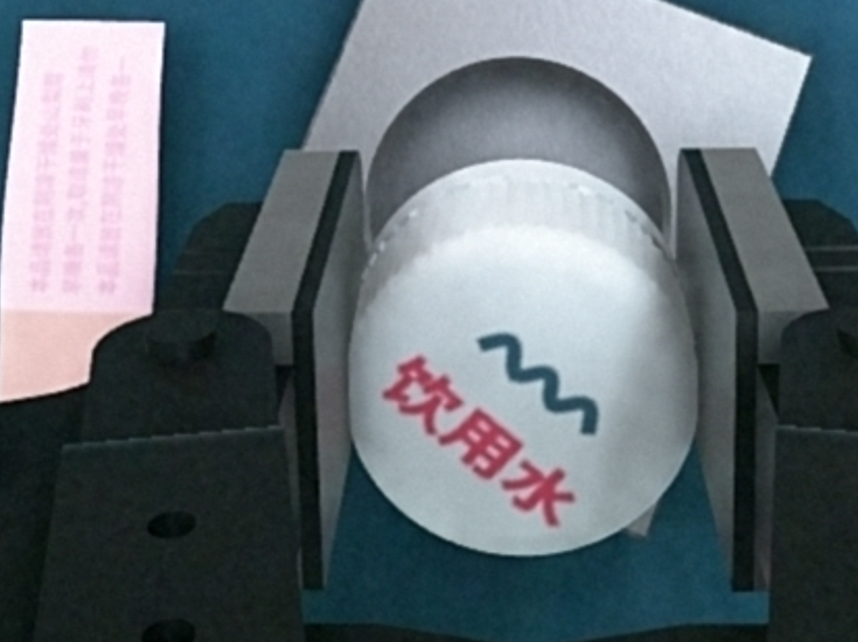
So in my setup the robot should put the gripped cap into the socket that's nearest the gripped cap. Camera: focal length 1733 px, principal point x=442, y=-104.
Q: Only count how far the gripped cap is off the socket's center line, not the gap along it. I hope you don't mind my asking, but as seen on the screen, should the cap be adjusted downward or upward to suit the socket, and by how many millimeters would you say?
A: Upward, 10.3 mm
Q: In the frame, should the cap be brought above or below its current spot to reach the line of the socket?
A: Above
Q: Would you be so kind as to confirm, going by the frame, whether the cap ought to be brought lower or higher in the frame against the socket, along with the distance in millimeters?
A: Higher, 10.3 mm
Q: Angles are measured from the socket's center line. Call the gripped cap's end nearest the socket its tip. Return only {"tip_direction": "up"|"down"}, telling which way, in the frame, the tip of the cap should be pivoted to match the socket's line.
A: {"tip_direction": "down"}
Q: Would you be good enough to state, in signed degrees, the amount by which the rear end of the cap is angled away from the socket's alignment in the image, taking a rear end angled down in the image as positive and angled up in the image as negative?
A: +24°
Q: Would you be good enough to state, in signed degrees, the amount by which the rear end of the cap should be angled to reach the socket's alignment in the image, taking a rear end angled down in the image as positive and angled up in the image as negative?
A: -24°
